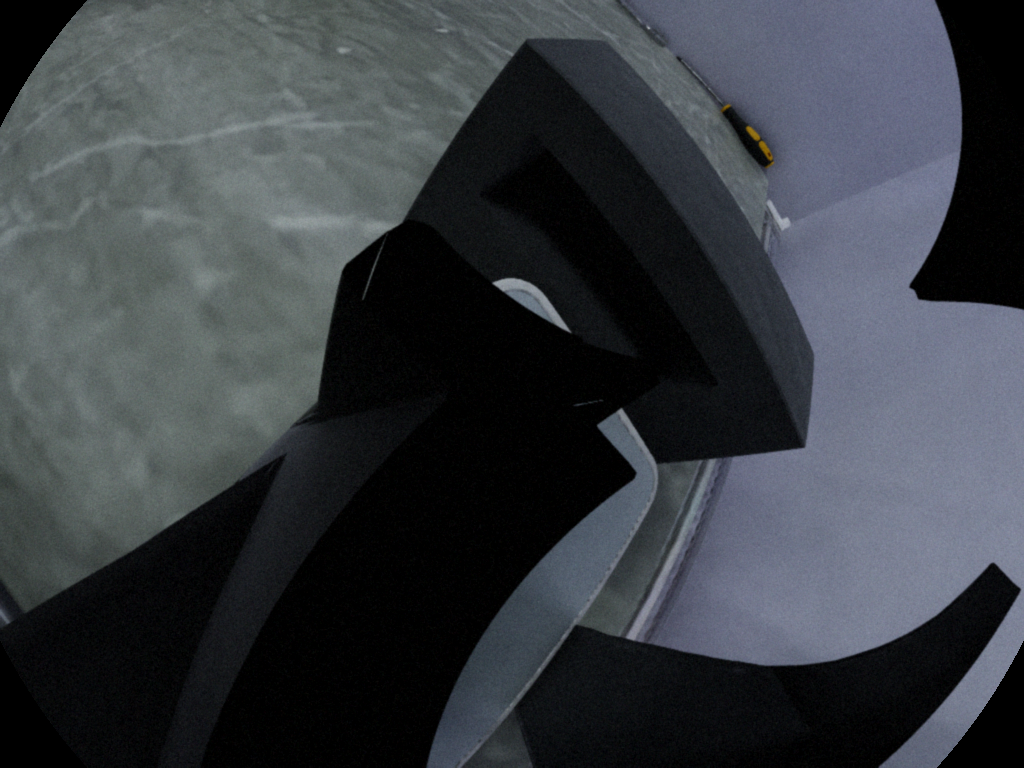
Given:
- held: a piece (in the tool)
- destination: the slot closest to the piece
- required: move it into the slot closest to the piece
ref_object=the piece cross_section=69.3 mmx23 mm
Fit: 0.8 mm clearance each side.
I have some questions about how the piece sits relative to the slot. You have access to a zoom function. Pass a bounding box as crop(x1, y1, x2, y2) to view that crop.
crop(340, 10, 870, 540)
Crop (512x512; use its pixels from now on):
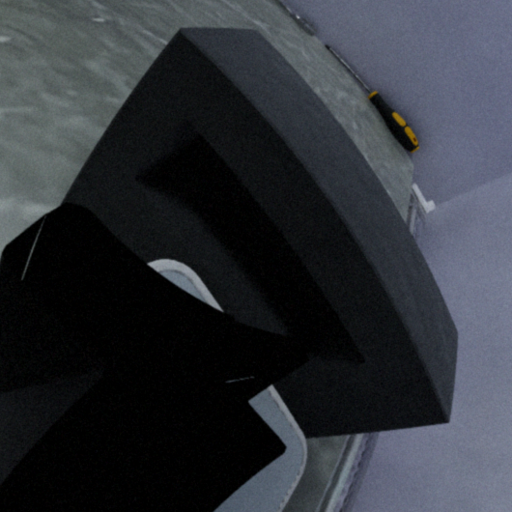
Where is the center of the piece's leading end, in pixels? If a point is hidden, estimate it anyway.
(226, 364)
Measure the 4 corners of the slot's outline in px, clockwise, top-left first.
(184, 117), (366, 362), (292, 379), (131, 178)
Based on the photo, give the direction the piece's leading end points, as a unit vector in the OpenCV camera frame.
[0.58, -0.71, 0.40]
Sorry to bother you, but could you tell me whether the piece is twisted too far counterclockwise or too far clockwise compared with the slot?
Clockwise
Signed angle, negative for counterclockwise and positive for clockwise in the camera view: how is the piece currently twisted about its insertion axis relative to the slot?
10°
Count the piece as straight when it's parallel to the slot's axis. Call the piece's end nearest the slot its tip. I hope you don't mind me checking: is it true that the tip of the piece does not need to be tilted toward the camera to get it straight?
Yes
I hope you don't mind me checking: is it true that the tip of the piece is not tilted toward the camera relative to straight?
No
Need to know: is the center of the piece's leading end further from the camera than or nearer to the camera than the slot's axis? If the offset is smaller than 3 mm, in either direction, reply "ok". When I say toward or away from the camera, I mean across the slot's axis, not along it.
Further
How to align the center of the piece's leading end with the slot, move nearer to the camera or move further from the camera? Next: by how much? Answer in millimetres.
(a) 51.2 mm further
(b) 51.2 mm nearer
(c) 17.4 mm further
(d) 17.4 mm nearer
d
